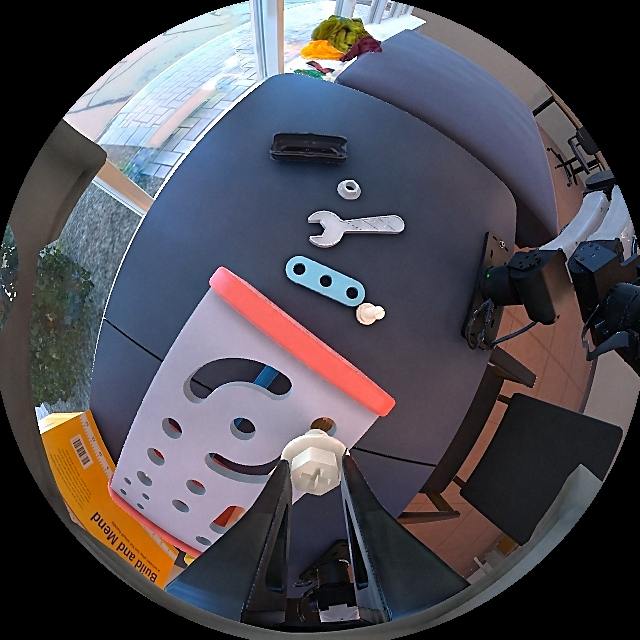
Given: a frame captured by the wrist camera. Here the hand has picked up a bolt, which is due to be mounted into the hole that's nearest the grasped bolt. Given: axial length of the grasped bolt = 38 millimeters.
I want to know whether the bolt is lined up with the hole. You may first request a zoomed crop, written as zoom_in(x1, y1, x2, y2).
zoom_in(260, 400, 360, 500)
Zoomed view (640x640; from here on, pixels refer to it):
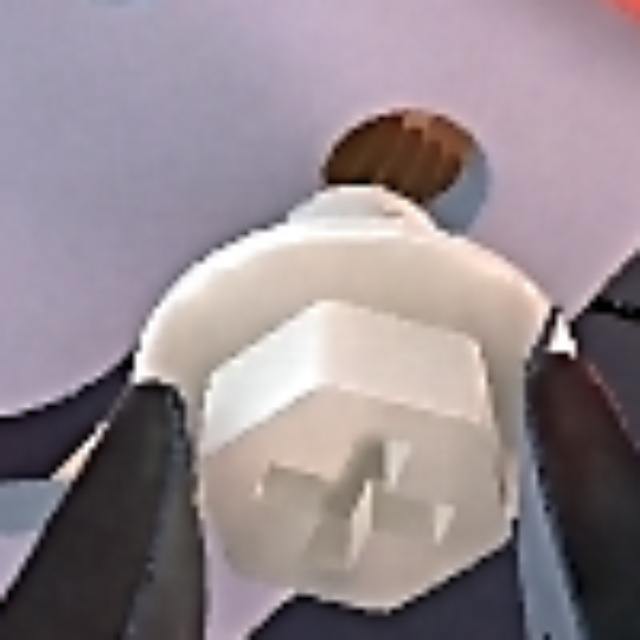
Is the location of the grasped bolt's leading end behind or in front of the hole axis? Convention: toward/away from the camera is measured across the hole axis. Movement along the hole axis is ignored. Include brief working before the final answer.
Leading end at (355, 239), hole at (404, 186)
Gap along the axis ≈ 1.9 mm
Pushed straight in, it lands at (353, 229)
Its miss has a component of 33.5 px away from the viewer
Scale that way ≈ 9.29 px/mm
Offset = 33.5 / 9.29 = 3.6 mm
So: behind
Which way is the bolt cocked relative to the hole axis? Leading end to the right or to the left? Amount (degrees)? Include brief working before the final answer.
Leading end at (355, 239)
30 mm back along its center line: (350, 438)
If it were straight, that would be at (387, 435)
The difference has a component of 37.1 px to the left
At about 14.03 px/mm, that's 37.1 / 14.03 = 2.6 mm
Its tail end leans asin(2.6 / 30) = 5° that way, so its leading end points to the right
So: right, 5°
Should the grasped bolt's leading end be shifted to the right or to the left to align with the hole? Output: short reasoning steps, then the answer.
Leading end at (355, 239), hole at (404, 186)
Gap along the axis ≈ 1.9 mm
Pushed straight in, it lands at (353, 229)
Its miss has a component of 59.0 px to the left
Scale that way ≈ 11.06 px/mm
Offset = 59.0 / 11.06 = 5.3 mm
So: right
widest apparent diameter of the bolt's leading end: 144 px
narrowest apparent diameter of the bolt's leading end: 118 px
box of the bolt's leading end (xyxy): [283, 179, 426, 297]
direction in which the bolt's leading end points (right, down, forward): [-0.01, -0.01, 1.00]
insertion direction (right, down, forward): [-0.10, 0.00, 1.00]
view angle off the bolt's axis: 30°
